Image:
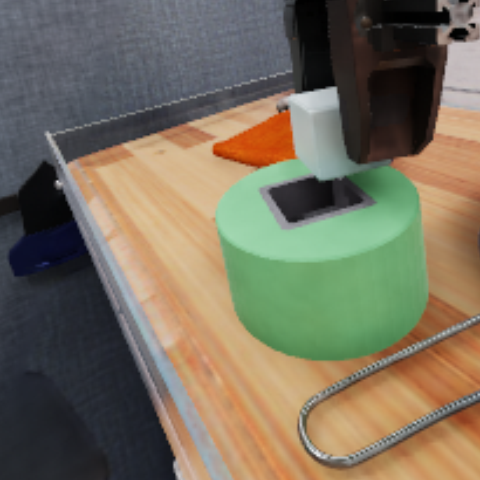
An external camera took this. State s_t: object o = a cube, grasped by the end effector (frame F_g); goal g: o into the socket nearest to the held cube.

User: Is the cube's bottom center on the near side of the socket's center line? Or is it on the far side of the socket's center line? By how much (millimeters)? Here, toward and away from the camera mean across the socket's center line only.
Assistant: far side, 2.1 mm
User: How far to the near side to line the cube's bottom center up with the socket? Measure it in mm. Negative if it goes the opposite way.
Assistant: 2.1
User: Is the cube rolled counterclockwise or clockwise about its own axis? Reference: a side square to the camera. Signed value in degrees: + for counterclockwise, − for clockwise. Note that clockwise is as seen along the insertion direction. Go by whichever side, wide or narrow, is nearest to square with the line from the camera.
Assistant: 22
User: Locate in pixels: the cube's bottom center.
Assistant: [340, 160]
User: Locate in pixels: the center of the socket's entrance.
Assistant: [312, 195]
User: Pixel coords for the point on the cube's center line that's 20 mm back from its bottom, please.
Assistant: [333, 104]
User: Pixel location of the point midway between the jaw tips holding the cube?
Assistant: [357, 142]
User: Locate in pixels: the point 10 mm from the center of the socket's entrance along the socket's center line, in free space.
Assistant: [308, 168]
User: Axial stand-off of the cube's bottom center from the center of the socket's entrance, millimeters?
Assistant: 10.6 mm
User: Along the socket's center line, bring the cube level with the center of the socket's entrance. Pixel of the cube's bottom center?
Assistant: [344, 189]
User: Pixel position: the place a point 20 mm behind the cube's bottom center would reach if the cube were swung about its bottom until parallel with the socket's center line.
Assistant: [332, 105]
